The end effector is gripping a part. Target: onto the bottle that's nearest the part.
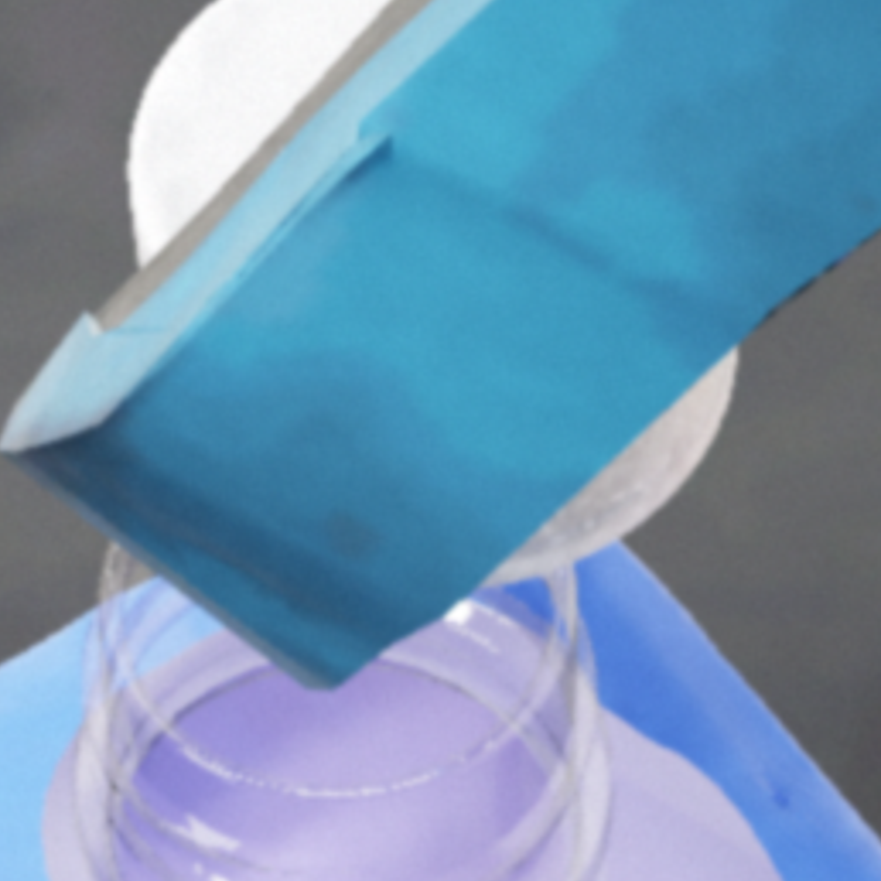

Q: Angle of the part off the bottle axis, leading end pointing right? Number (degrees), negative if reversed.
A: 7.0
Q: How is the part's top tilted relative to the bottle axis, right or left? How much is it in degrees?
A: Left, 7.0 degrees
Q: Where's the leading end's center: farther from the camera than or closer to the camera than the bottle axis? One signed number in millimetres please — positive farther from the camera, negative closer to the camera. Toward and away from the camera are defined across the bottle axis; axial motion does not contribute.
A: 14
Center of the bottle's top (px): (338, 590)
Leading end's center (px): (443, 354)
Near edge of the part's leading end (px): (428, 595)
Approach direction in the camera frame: [-0.05, 0.56, 0.83]
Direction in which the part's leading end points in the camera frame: [0.07, 0.57, 0.82]
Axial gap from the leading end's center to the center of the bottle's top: 9 mm
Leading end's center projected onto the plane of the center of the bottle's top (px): (438, 428)
